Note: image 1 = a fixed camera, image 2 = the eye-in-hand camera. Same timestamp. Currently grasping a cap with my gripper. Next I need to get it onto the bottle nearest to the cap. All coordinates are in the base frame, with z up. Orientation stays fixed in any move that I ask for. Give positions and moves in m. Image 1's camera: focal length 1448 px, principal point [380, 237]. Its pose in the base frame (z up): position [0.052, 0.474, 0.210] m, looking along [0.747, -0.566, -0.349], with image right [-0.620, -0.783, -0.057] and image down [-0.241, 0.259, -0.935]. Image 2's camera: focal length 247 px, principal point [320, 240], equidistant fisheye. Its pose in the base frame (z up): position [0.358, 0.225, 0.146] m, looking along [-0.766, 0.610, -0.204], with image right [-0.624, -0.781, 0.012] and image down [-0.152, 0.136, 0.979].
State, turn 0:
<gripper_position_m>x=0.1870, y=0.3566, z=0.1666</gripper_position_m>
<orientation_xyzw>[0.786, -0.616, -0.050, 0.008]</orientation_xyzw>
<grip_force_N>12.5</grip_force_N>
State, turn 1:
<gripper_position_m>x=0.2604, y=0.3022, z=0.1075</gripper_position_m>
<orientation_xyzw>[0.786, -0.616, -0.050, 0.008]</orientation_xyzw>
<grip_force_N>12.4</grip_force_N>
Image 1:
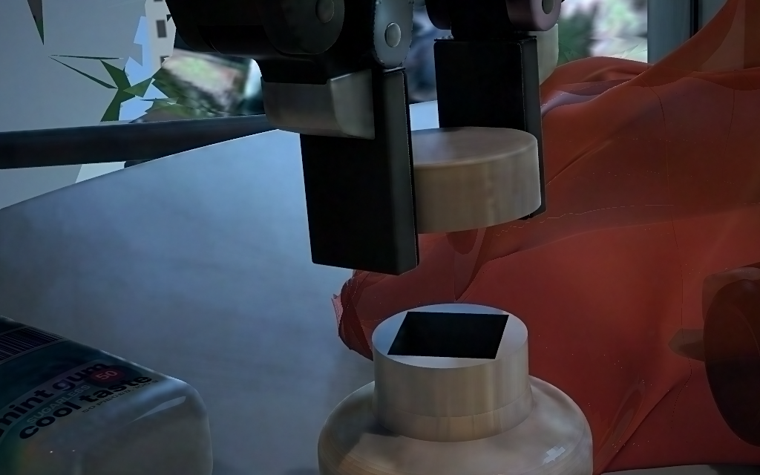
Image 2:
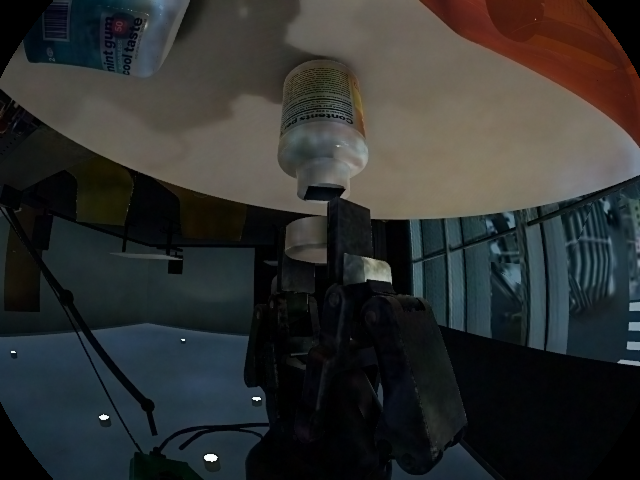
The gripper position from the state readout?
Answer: x=0.2604, y=0.3022, z=0.1075
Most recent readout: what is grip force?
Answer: 12.4 N
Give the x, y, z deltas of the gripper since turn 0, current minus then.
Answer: x=0.0734, y=-0.0544, z=-0.0591
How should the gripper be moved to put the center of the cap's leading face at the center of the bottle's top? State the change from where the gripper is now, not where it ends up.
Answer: x=-0.0060, y=0.0043, z=-0.0238
